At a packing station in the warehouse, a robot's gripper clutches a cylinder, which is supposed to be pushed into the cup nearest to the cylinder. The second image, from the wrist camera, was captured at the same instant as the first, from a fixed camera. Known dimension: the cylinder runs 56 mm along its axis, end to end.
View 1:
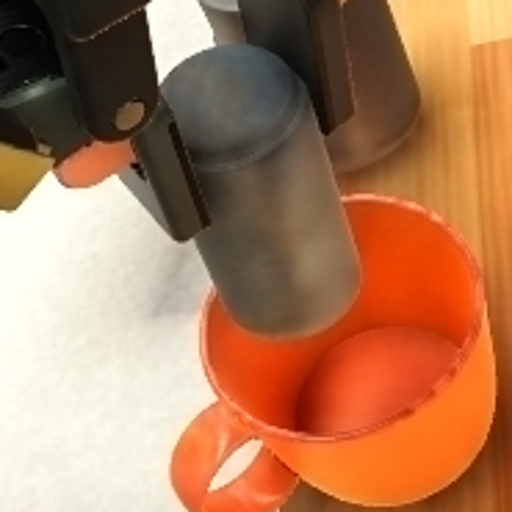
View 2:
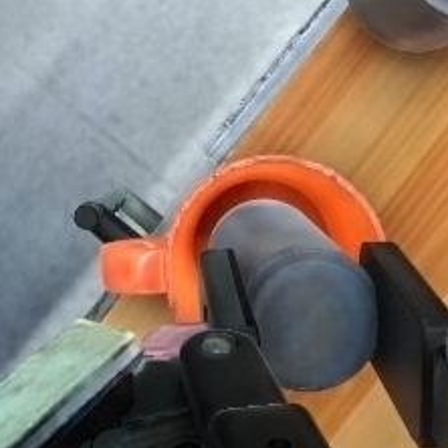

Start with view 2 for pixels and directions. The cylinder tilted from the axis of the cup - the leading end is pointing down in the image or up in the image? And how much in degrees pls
up, 6°

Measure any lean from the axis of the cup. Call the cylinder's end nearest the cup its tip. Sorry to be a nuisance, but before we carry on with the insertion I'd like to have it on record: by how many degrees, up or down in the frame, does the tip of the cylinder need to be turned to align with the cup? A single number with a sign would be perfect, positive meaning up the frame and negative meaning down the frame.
-6°

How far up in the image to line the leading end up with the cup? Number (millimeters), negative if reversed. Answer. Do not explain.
-4.6

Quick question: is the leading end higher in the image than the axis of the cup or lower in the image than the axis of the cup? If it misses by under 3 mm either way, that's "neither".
higher

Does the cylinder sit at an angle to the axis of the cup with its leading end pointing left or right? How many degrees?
left, 4°

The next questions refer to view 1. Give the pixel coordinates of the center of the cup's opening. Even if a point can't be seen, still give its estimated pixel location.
[334, 308]

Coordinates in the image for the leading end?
[290, 280]

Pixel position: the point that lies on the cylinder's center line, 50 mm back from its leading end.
[227, 113]

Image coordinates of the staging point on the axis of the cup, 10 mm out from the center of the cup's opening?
[318, 279]

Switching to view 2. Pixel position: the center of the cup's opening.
[275, 267]

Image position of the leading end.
[263, 254]

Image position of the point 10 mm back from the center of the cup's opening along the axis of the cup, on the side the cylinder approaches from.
[280, 273]

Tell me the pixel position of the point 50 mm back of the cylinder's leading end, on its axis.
[306, 317]

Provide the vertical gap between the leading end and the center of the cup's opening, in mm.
9.3 mm

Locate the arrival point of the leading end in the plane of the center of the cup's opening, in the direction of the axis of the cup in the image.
[260, 249]

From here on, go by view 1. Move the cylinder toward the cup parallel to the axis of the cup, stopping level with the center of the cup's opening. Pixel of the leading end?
[305, 307]
